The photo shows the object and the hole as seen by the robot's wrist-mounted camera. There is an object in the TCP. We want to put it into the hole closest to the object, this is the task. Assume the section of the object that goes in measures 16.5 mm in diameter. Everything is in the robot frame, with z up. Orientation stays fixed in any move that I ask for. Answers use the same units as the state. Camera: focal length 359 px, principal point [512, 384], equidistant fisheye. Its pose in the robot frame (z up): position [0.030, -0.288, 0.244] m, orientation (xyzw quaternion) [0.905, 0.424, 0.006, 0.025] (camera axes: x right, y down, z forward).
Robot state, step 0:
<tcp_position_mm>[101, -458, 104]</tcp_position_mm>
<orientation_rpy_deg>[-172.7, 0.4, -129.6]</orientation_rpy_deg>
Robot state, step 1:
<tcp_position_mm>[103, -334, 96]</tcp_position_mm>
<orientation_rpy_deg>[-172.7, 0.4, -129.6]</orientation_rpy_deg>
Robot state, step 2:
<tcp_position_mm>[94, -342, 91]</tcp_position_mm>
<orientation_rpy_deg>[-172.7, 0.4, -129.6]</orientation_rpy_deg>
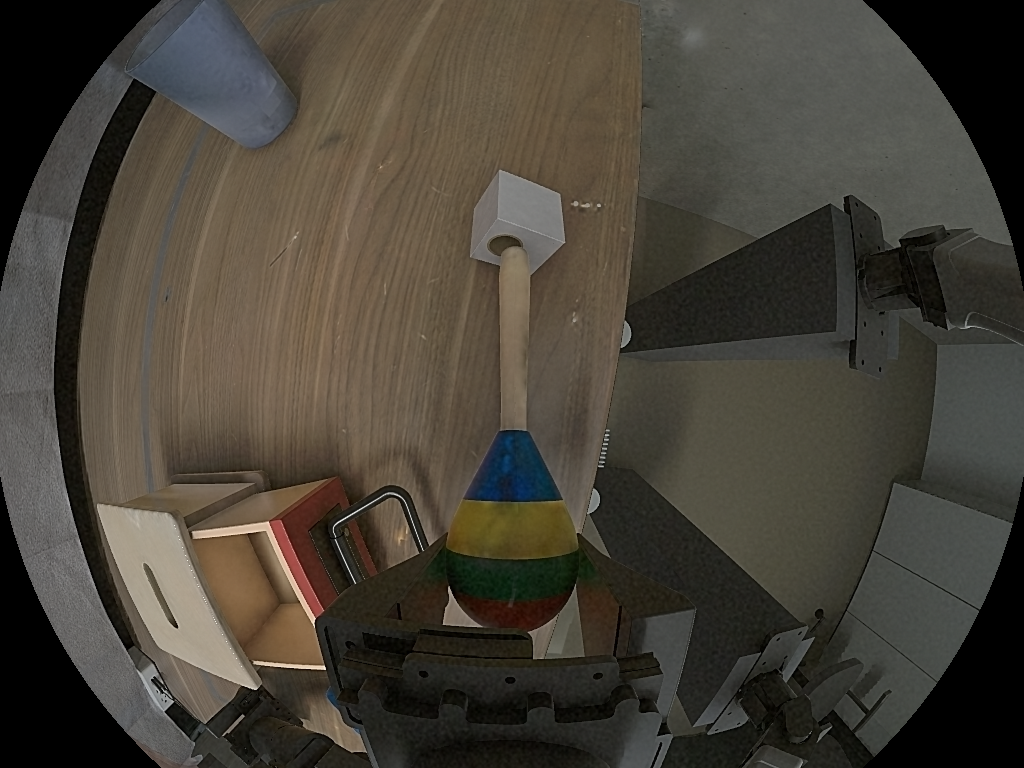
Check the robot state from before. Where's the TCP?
[94, -342, 91]

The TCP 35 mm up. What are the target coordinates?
[94, -342, 126]

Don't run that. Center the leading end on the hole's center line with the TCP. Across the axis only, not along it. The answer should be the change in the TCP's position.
[-4, -3, 3]
